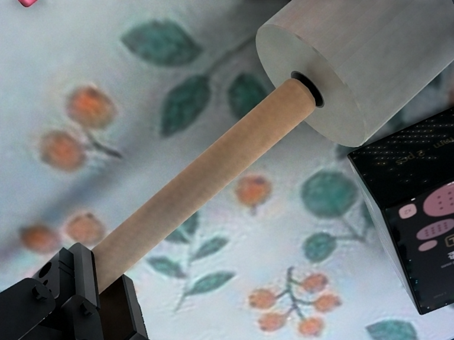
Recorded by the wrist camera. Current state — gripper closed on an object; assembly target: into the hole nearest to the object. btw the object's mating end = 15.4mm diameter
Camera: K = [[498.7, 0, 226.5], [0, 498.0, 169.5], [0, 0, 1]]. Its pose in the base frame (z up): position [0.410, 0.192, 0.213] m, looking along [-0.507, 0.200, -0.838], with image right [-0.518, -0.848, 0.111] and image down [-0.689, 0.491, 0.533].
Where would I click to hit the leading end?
(308, 88)

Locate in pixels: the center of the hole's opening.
(307, 89)

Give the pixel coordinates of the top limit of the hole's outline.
(293, 73)

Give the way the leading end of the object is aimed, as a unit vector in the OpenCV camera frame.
[0.75, -0.65, -0.12]

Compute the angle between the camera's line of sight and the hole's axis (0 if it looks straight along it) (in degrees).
69

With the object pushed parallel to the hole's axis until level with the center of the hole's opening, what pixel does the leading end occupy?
(314, 82)

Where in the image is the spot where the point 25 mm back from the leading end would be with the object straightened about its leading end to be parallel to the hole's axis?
(258, 131)

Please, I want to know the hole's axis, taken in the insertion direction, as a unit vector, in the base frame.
[0.00, -0.92, -0.38]

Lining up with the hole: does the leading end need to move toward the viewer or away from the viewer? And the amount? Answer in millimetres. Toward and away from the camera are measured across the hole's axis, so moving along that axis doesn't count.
11 mm away

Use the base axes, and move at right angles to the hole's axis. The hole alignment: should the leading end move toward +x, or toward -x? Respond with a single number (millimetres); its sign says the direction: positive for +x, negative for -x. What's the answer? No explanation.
-5

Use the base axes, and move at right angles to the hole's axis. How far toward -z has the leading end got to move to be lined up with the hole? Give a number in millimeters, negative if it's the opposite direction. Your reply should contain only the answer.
8

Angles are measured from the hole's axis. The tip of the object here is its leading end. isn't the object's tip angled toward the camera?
yes

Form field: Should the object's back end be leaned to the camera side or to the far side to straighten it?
The back end should be leaned 15° to the camera side.

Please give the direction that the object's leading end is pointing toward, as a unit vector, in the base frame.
[0.12, -0.98, -0.16]

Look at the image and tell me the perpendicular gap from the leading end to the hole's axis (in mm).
11
